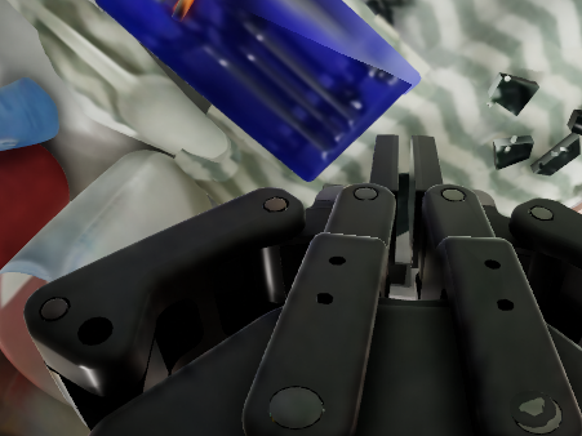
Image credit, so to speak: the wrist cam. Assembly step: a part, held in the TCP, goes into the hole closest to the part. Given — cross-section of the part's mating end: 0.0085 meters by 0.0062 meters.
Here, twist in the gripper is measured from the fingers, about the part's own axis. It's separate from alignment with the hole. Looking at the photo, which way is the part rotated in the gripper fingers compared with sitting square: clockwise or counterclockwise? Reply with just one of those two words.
counterclockwise
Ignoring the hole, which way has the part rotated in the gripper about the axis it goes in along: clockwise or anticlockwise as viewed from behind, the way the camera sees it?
anticlockwise
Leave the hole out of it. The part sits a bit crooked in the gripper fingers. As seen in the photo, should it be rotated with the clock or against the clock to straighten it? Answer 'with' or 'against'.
with
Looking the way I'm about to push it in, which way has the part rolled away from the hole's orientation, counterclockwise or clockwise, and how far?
Counterclockwise, 25.8°.
